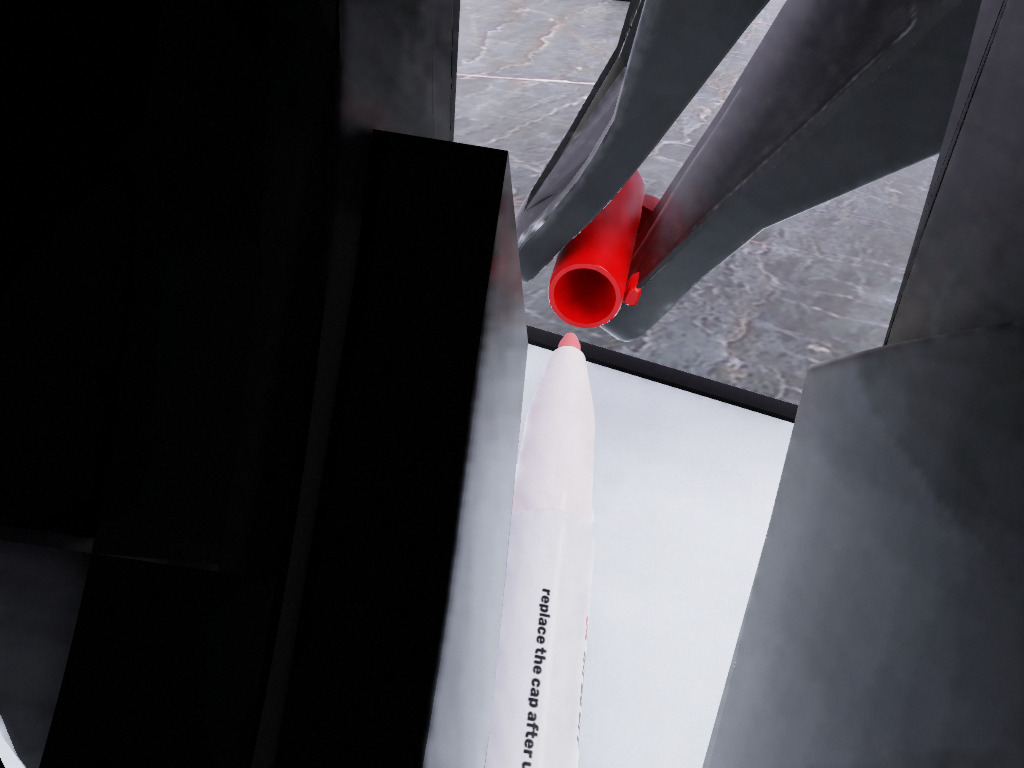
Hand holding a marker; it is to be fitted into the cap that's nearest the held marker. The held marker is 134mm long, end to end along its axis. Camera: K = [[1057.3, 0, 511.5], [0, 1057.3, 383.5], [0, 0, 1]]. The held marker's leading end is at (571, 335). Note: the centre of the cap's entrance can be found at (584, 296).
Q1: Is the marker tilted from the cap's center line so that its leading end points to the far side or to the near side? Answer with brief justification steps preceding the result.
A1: Leading end at (571, 335)
50 mm back along its center line: (530, 683)
If it were straight, that would be at (497, 614)
The difference has a component of 65.4 px to the far side
At about 7.52 px/mm, that's 65.4 / 7.52 = 8.7 mm
Its rear end leans asin(8.7 / 50) = 10° that way, so its leading end points to the near side
So: Near side
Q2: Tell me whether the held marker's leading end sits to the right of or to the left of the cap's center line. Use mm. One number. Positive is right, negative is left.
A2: -0.4
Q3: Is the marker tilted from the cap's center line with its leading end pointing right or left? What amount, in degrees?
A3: 5° left
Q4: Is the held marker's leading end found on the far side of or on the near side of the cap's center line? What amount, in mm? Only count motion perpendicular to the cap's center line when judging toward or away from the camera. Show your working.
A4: Leading end at (571, 335), cap at (584, 296)
Gap along the axis ≈ 14.2 mm
Pushed straight in, it lands at (584, 285)
Its miss has a component of 10.8 px to the near side
Scale that way ≈ 6.32 px/mm
Offset = 10.8 / 6.32 = 1.7 mm
So: 1.7 mm to the near side
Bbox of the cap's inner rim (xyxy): [553, 268, 615, 323]
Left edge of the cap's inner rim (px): (554, 288)
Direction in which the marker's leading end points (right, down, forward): [0.12, -0.69, 0.72]
